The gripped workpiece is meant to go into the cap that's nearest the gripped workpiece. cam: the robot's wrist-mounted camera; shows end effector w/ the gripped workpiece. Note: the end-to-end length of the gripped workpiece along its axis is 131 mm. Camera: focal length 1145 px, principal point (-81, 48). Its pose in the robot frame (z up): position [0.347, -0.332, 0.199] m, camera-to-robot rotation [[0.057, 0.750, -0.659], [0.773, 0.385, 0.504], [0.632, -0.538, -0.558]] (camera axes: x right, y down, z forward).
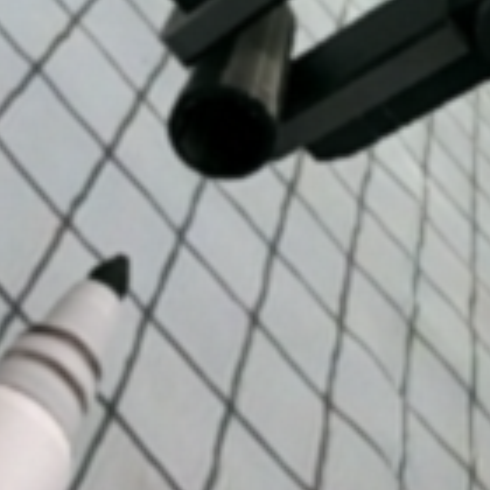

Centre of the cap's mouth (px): (220, 135)
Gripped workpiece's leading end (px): (124, 257)
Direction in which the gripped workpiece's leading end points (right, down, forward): [0.54, -0.54, 0.65]
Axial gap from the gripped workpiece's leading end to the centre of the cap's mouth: 30 mm
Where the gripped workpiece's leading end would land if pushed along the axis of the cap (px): (168, 147)
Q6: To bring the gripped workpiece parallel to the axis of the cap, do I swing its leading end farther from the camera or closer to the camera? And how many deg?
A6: Farther, 14°
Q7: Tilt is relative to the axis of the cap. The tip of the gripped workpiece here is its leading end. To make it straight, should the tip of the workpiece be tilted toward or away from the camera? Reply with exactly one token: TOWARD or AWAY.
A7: AWAY
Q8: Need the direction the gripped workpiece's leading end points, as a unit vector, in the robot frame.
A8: [-0.80, 0.53, 0.27]
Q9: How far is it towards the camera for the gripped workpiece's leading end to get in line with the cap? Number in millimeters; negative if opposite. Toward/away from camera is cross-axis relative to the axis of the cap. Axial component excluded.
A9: 5
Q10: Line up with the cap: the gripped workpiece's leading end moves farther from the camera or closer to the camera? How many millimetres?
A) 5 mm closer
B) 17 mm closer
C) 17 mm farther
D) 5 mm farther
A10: A
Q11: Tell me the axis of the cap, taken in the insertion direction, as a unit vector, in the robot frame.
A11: [-0.83, 0.56, -0.01]
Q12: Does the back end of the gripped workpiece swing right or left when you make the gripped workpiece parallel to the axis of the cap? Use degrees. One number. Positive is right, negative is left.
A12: 8
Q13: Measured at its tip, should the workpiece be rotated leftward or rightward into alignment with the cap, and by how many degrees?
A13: Leftward, 8°
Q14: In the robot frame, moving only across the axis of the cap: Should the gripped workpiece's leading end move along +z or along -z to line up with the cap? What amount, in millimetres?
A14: +z, 8 mm
